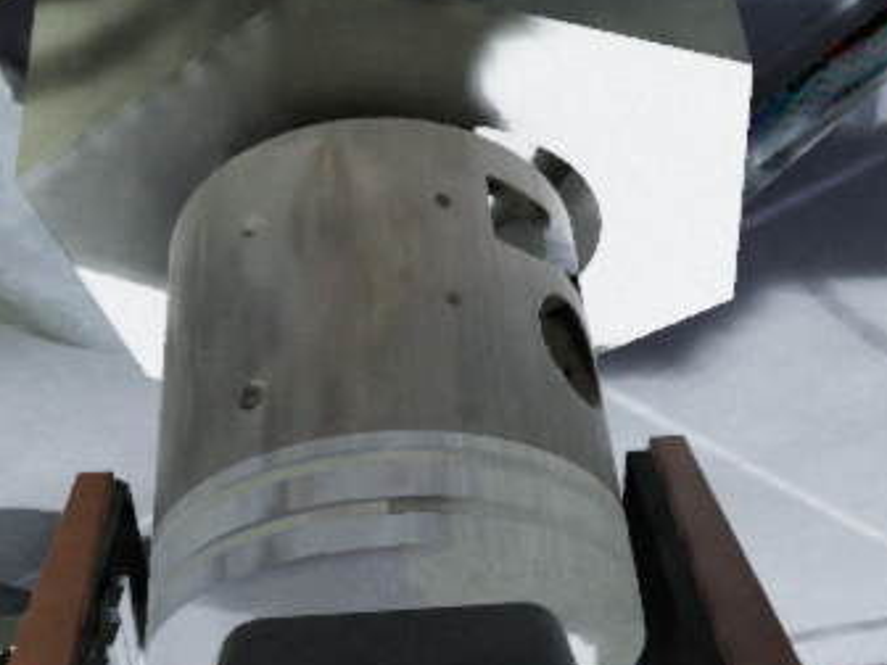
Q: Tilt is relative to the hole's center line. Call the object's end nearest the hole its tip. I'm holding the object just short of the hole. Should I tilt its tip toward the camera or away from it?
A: Toward the camera.

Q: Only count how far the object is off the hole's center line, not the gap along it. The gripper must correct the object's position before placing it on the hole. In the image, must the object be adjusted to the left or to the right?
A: To the right

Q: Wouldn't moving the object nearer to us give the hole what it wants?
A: No

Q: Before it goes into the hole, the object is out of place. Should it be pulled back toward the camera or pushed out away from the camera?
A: Pushed out
